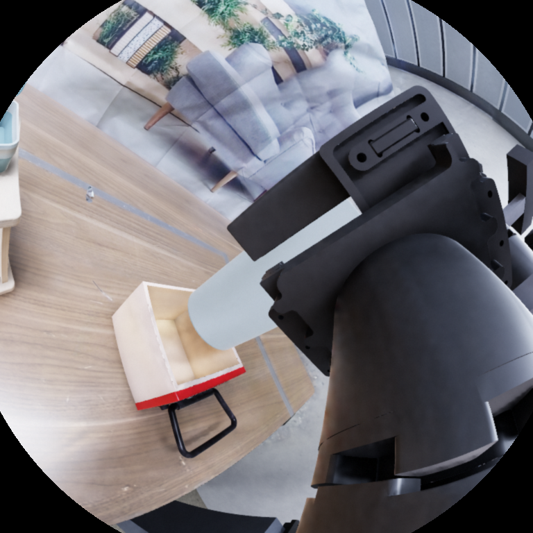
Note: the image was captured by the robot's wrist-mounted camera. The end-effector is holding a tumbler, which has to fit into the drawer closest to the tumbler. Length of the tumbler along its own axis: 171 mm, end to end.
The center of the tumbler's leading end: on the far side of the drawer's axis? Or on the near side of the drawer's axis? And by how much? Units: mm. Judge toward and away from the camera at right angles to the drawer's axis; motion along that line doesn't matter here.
far side, 5 mm
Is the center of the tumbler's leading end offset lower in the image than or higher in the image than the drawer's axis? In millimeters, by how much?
0 mm
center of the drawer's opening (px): [195, 330]
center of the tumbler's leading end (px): [212, 319]
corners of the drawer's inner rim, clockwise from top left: [146, 284], [209, 293], [239, 363], [177, 385]
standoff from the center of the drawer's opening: 23 mm
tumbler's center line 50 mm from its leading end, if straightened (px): [247, 297]
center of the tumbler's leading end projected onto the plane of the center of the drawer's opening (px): [198, 328]
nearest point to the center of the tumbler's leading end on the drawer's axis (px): [209, 321]
